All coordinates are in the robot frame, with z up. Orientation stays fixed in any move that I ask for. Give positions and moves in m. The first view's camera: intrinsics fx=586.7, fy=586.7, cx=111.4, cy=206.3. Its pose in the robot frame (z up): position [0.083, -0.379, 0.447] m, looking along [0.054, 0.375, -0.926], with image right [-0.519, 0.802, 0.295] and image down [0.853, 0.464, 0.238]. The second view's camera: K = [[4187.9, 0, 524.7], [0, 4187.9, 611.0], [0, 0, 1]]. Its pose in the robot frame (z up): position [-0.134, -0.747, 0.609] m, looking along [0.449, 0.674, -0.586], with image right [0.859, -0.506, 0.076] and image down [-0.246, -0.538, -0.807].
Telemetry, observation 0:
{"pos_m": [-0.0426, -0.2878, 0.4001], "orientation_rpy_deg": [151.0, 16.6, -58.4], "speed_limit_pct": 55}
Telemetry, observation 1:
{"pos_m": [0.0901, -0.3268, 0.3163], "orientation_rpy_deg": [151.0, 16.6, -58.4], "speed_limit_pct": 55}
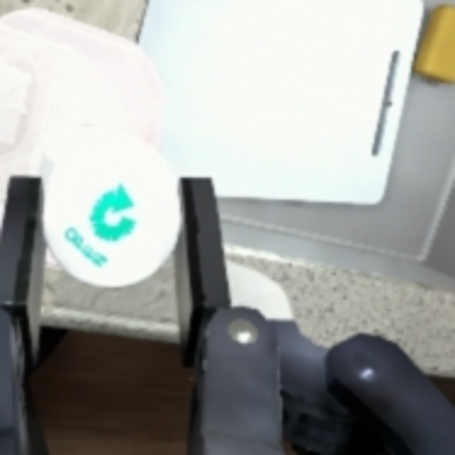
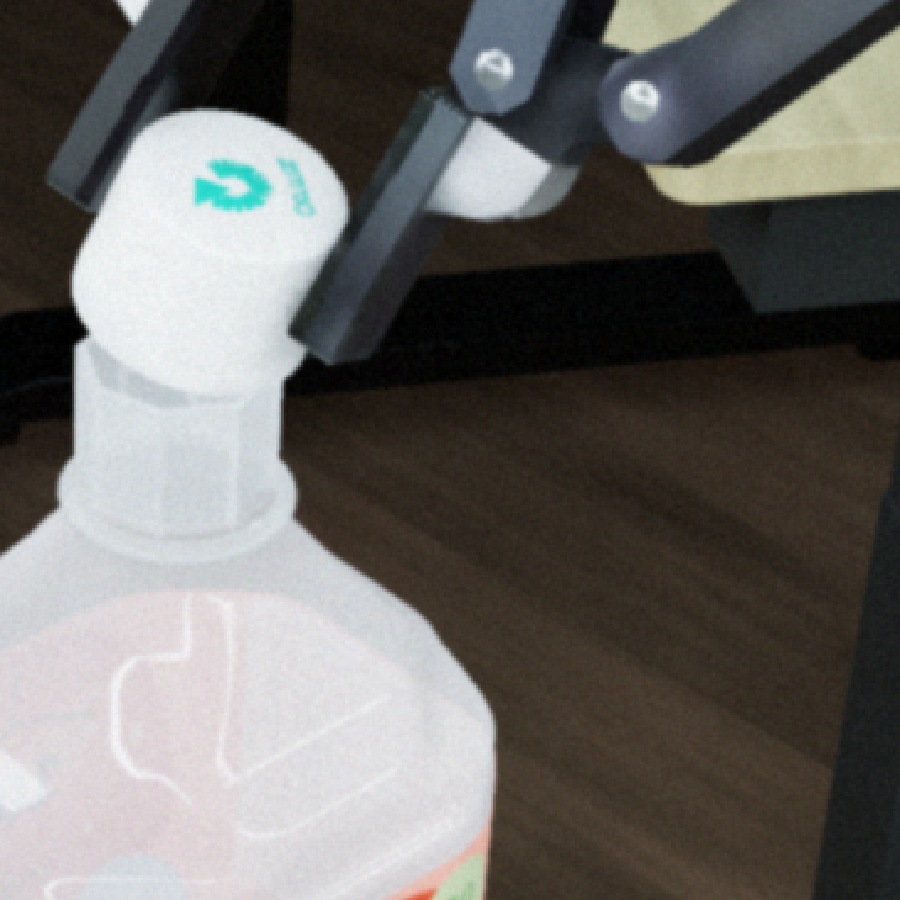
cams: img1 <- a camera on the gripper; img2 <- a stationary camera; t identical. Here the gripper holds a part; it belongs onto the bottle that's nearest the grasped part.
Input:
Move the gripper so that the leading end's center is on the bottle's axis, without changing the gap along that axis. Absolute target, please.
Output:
[0.0879, -0.3281, 0.3163]
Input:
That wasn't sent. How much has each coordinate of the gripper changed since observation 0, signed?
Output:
[0.1327, -0.0390, -0.0838]
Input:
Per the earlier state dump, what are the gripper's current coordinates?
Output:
[0.0901, -0.3268, 0.3163]
